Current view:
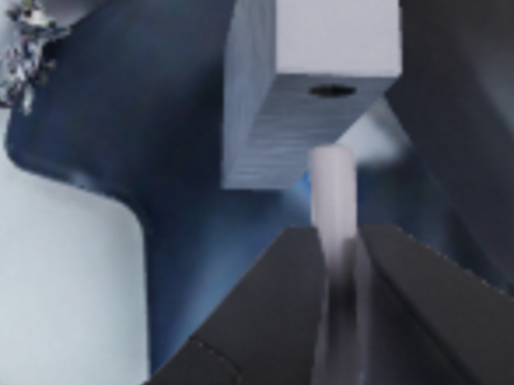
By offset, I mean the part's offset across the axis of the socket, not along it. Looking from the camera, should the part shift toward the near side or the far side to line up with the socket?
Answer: Near side

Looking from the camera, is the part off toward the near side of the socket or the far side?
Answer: Far side

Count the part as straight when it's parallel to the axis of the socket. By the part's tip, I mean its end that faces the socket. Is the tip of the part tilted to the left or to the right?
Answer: The tip is tilted to the left.

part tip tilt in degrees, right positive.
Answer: -2

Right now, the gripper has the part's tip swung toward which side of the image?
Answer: Left
